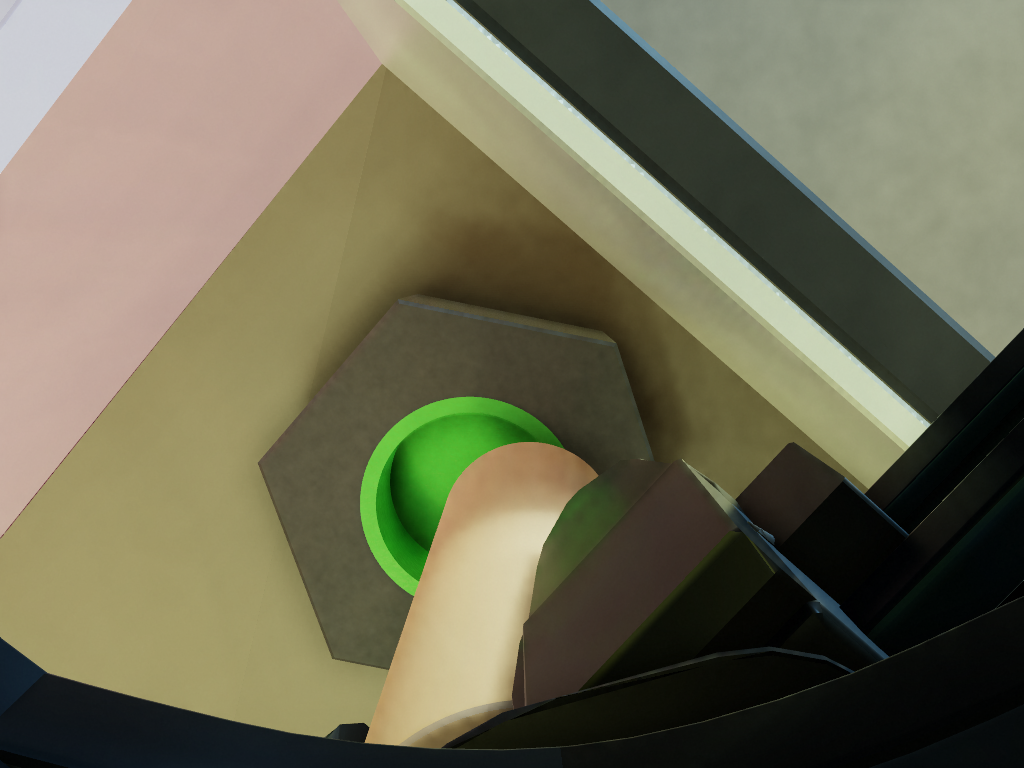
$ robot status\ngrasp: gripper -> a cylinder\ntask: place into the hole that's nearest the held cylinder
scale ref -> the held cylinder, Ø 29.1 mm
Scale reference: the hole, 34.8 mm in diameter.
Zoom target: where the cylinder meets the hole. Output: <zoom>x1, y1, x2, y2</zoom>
<zoom>250, 198, 820, 768</zoom>
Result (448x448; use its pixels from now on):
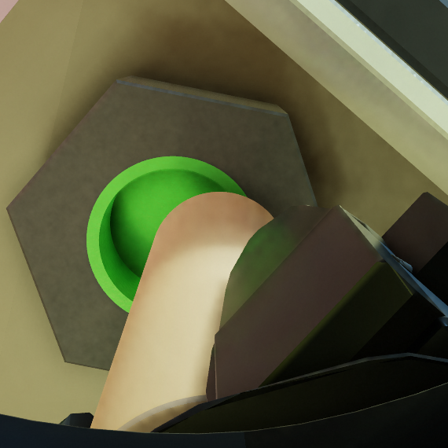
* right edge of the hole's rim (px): (247, 250)
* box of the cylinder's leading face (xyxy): [151, 191, 287, 323]
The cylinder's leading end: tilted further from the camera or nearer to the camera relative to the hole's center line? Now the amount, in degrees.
0°
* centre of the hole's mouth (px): (173, 242)
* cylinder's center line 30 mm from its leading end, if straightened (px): (219, 309)
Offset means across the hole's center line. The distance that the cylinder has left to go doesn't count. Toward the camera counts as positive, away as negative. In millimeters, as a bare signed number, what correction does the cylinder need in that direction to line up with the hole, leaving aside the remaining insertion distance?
-1.3
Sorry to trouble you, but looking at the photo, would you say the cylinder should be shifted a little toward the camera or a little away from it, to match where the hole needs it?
away
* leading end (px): (219, 258)
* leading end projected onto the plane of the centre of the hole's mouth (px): (219, 241)
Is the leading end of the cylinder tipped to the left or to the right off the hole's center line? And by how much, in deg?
0°
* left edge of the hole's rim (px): (99, 234)
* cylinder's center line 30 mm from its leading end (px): (220, 308)
